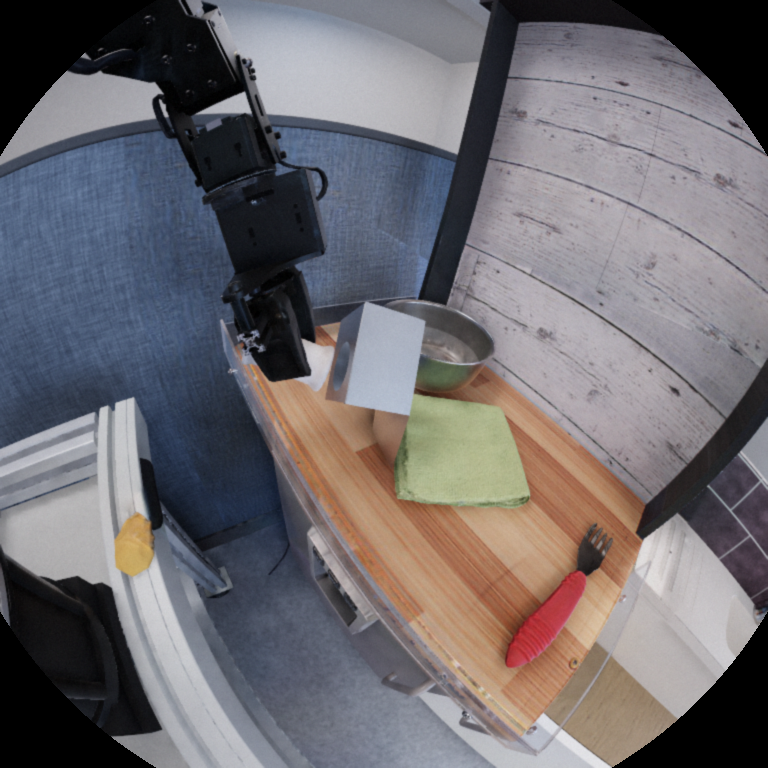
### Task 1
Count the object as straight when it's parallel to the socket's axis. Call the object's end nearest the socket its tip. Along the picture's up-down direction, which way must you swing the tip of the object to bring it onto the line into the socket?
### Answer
Upward

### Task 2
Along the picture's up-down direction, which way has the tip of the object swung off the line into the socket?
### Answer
Downward

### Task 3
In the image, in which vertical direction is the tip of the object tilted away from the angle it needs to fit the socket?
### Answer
Down

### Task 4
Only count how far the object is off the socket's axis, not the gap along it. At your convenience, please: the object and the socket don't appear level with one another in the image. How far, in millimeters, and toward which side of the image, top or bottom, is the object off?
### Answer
Toward the bottom, 4 mm

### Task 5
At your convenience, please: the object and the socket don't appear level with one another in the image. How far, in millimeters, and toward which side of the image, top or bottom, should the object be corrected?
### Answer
Toward the top, 4 mm

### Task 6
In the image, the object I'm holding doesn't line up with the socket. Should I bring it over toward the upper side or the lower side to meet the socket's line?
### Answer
upper
